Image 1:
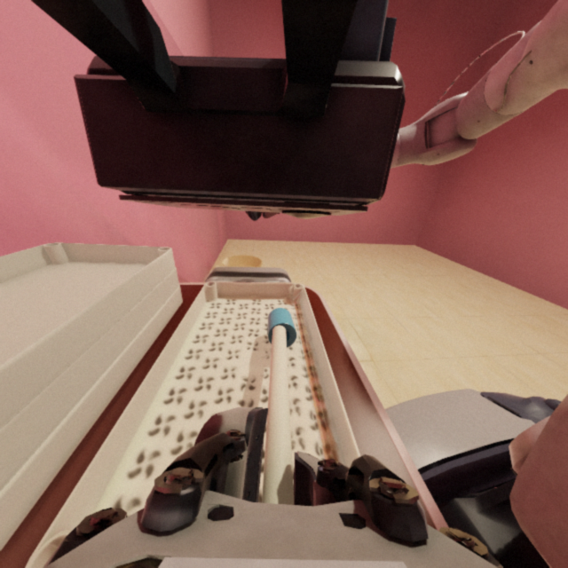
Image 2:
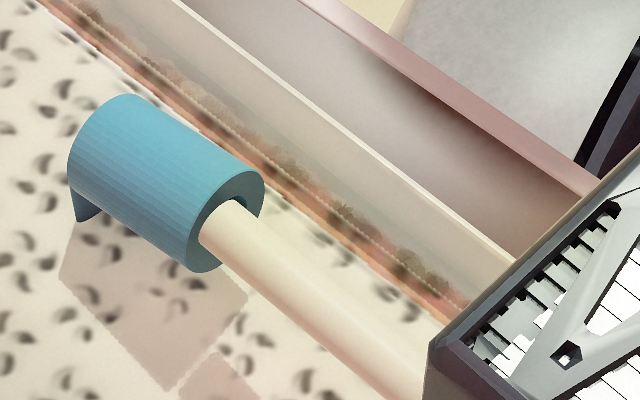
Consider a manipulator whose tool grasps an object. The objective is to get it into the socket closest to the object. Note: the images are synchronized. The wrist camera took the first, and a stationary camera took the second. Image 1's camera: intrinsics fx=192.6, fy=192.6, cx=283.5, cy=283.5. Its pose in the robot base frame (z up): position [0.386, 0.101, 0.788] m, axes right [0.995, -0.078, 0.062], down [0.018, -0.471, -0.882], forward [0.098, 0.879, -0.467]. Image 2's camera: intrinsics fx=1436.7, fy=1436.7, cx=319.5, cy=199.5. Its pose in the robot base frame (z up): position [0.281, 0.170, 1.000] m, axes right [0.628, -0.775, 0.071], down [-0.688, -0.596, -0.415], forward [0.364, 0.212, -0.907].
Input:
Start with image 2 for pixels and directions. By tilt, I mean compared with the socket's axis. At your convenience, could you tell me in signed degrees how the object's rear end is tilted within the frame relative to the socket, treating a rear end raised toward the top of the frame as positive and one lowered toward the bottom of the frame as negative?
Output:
-6°

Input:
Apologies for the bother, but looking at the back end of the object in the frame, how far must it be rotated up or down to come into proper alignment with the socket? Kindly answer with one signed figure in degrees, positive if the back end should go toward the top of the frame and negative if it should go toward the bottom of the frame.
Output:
+6°

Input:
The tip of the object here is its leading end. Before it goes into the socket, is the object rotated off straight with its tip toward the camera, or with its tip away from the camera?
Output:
It's rotated with its tip toward the camera.

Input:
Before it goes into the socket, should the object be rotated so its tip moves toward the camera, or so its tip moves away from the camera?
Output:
It should be rotated so its tip moves away from the camera.

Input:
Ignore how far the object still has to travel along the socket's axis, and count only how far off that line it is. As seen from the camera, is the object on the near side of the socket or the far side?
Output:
near

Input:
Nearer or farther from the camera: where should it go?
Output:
farther

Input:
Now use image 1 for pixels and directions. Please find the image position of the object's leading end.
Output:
(279, 331)

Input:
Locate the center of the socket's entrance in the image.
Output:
(282, 336)

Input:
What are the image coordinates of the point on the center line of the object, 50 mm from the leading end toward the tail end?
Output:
(279, 362)

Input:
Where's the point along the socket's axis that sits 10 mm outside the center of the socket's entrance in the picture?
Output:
(283, 340)

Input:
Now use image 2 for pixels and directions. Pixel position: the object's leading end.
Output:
(218, 222)

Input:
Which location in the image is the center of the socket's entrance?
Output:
(226, 222)

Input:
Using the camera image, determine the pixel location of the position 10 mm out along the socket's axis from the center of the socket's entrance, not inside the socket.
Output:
(252, 240)

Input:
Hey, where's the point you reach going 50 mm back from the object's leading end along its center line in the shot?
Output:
(352, 333)

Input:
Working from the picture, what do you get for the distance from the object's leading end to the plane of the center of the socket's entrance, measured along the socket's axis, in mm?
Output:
2.5 mm

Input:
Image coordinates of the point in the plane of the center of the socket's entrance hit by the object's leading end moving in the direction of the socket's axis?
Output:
(211, 217)

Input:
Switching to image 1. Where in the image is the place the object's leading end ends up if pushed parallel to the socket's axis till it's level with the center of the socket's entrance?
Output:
(279, 330)
